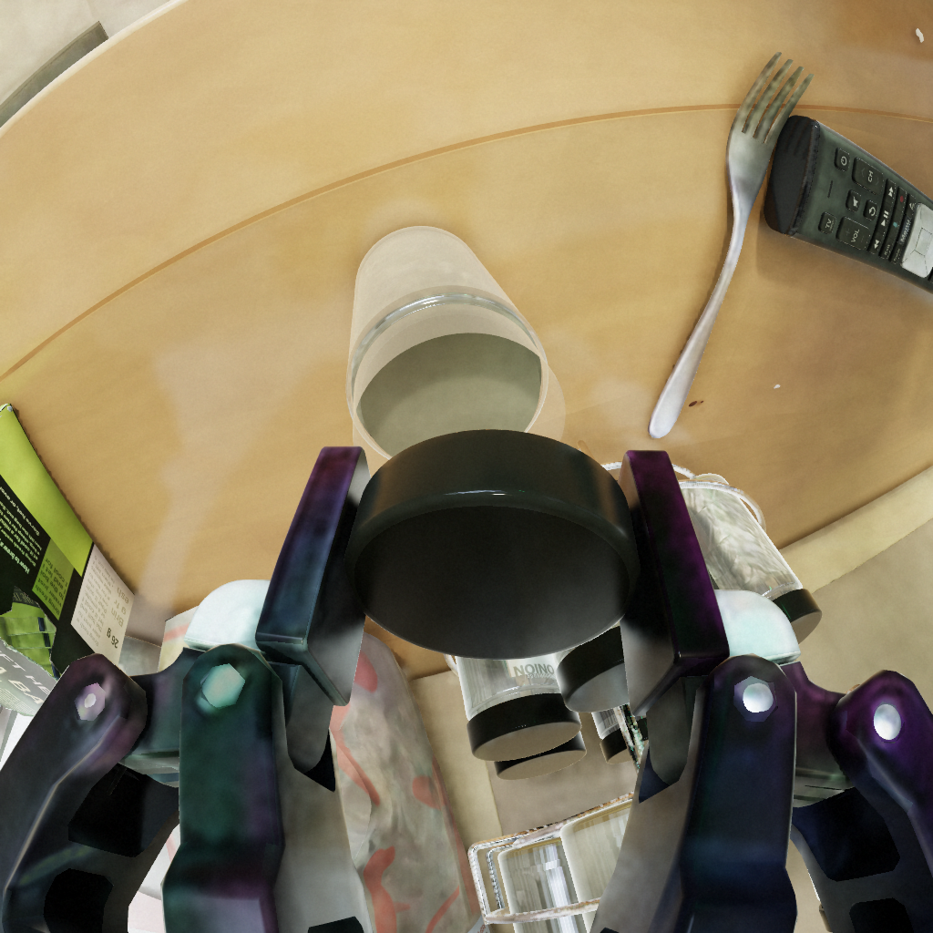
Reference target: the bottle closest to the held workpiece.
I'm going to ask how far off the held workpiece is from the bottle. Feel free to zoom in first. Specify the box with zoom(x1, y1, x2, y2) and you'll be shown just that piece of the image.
zoom(270, 270, 730, 730)
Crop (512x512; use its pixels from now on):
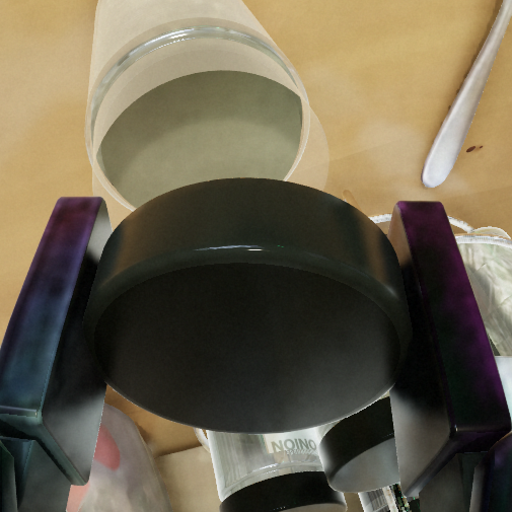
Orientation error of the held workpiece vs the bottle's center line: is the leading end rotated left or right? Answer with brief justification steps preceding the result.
Leading end at (249, 296)
10 mm back along its center line: (246, 352)
If it were straight, that would be at (264, 349)
The difference has a component of 18.1 px left
At about 7.32 px/mm, that's 18.1 / 7.32 = 2.5 mm
Its back end leans asin(2.5 / 10) = 14° that way, so its leading end points right
So: right
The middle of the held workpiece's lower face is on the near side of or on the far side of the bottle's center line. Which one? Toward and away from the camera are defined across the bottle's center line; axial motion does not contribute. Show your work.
Leading end at (249, 296), bottle at (203, 144)
Gap along the axis ≈ 30.1 mm
Pushed straight on, it lands at (215, 181)
Its miss has a component of 38.4 px to the far side
Scale that way ≈ 4.44 px/mm
Offset = 38.4 / 4.44 = 8.6 mm
So: far side
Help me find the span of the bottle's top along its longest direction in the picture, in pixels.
201 px
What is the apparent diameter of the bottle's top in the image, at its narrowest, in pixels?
170 px
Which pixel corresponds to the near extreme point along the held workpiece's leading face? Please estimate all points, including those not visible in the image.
(214, 177)
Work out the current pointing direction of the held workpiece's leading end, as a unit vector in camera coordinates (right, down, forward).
[0.07, -0.67, 0.74]
